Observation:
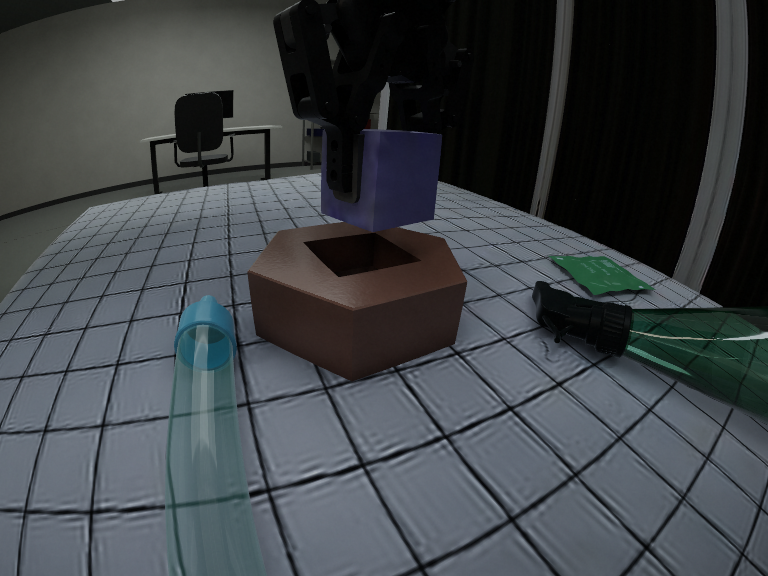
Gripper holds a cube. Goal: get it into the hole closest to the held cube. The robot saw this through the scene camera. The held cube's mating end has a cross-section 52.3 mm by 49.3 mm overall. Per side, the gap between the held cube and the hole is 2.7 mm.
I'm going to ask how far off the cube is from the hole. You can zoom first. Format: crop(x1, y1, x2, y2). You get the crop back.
crop(250, 80, 530, 360)
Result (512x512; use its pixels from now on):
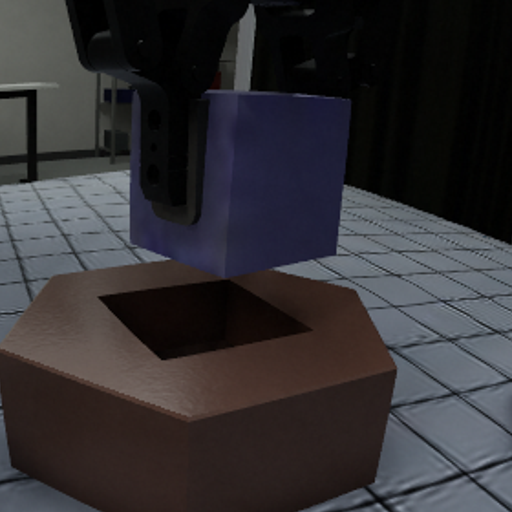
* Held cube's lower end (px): (231, 248)
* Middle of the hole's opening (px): (199, 312)
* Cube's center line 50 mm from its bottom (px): (236, 99)
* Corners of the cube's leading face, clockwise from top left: (128, 243), (236, 226), (336, 255), (224, 278)
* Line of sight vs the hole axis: 68°
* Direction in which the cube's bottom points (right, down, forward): [-0.04, 0.90, 0.44]
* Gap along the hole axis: 0.021 m
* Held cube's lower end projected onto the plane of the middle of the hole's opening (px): (227, 307)
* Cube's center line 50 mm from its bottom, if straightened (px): (240, 99)
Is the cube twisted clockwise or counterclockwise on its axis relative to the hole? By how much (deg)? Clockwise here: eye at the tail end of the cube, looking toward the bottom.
Counterclockwise, 10°
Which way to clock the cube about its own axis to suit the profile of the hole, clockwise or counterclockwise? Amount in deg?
Clockwise, 10°
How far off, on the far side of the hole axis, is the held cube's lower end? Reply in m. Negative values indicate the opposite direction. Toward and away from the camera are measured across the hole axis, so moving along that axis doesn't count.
0.006
